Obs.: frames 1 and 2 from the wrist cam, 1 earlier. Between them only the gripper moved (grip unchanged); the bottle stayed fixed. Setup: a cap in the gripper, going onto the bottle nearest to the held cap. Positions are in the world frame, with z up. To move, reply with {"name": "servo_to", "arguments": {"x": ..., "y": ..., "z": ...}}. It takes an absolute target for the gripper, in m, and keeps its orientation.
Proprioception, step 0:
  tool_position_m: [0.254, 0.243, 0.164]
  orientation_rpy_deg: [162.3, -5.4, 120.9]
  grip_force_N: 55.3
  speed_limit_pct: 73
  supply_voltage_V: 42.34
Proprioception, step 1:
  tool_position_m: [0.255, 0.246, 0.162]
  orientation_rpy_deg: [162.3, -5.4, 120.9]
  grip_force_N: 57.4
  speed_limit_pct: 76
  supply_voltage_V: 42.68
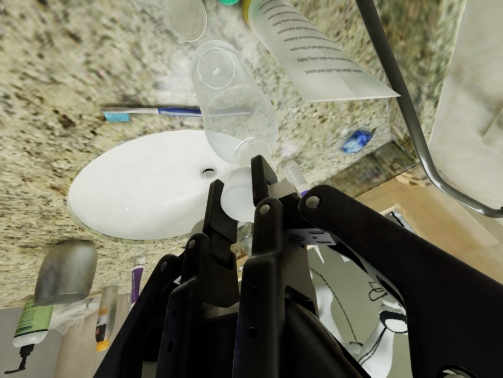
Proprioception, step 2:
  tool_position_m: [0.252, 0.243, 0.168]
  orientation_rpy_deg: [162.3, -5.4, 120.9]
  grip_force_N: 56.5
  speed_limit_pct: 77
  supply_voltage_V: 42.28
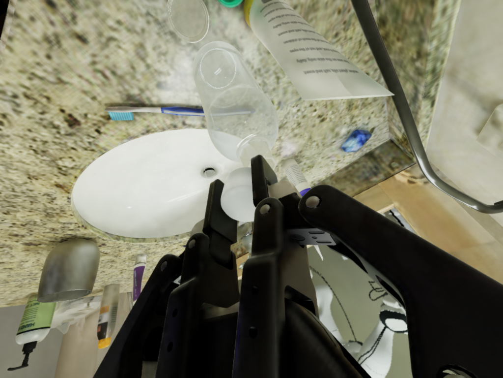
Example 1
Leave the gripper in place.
{"name": "servo_to", "arguments": {"x": 0.252, "y": 0.243, "z": 0.168}}
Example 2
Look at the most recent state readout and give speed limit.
77%
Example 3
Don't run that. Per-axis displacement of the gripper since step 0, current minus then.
[-0.002, 0.000, 0.004]
